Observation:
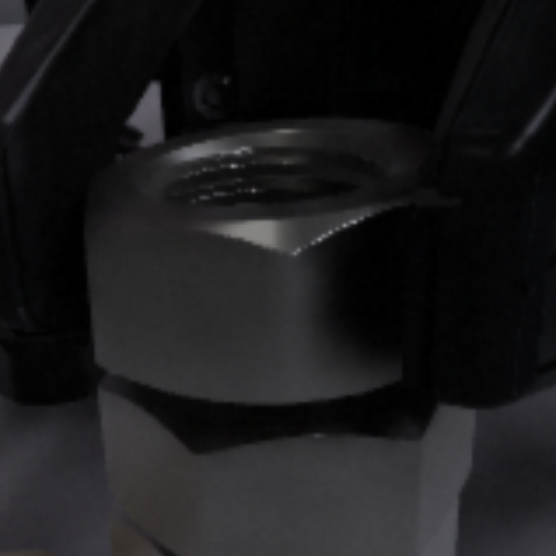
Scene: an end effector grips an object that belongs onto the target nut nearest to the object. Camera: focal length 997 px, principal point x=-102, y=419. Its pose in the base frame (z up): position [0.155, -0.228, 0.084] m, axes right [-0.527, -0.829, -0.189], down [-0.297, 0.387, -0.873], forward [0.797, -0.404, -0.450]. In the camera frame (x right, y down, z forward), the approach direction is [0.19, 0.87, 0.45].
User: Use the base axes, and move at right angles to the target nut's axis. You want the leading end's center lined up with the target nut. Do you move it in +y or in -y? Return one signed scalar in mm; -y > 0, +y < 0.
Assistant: 2

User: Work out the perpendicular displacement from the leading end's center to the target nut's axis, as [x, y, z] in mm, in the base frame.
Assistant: [0.2, -1.6, 0.0]

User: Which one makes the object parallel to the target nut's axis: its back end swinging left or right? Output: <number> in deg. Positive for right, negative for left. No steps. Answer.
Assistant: -1

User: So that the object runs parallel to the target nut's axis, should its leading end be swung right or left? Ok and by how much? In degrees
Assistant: Right, 1 degree

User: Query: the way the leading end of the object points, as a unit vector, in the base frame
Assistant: [0.02, 0.01, -1.00]

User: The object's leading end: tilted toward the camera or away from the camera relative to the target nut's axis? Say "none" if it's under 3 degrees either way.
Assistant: none

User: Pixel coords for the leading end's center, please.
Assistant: x=266, y=329

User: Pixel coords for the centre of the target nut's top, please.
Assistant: x=280, y=354

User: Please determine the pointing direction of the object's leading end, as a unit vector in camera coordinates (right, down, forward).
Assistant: [0.17, 0.87, 0.46]

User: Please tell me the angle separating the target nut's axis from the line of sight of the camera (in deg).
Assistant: 64 degrees

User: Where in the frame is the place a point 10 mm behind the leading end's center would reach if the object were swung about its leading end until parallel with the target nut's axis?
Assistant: x=263, y=193

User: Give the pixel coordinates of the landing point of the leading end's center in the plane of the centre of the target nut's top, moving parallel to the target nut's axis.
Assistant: x=267, y=363
